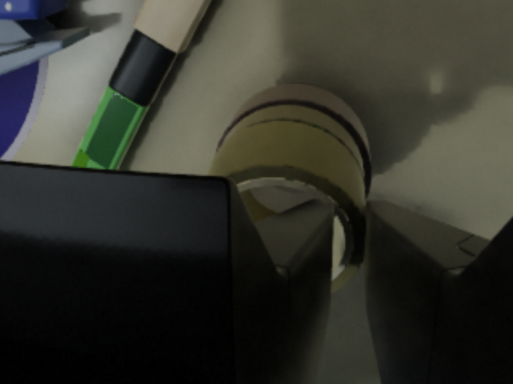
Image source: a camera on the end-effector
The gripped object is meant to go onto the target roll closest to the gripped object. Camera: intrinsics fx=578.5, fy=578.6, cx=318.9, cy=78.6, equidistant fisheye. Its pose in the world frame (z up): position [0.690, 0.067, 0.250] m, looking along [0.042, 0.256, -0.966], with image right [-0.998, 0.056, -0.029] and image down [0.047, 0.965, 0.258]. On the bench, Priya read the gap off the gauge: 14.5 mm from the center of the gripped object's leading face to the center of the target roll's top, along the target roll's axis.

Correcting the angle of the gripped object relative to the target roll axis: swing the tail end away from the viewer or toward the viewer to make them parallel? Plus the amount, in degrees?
toward, 6.8 degrees
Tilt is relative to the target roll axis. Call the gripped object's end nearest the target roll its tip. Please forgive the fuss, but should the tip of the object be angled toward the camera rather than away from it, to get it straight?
No
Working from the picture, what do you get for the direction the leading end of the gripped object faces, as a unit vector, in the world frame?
[-0.01, -0.12, -0.99]
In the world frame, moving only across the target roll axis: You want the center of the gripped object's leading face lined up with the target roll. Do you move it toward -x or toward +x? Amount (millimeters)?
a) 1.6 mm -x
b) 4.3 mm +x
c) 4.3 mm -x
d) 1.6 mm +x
d
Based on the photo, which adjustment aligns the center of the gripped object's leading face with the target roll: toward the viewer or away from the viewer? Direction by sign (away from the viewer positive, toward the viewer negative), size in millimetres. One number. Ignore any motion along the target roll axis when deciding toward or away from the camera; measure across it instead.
8.0
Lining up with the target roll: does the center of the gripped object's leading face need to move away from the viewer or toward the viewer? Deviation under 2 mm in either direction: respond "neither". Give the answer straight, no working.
away
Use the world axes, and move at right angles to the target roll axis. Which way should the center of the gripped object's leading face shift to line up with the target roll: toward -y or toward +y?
+y
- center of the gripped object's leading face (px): [284, 190]
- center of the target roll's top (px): [286, 194]
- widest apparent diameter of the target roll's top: 158 px
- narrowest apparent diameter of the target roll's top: 140 px
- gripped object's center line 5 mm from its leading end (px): [282, 204]
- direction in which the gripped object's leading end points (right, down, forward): [0.03, -0.37, 0.93]
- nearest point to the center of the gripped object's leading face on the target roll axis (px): [280, 223]
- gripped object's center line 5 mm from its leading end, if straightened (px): [282, 201]
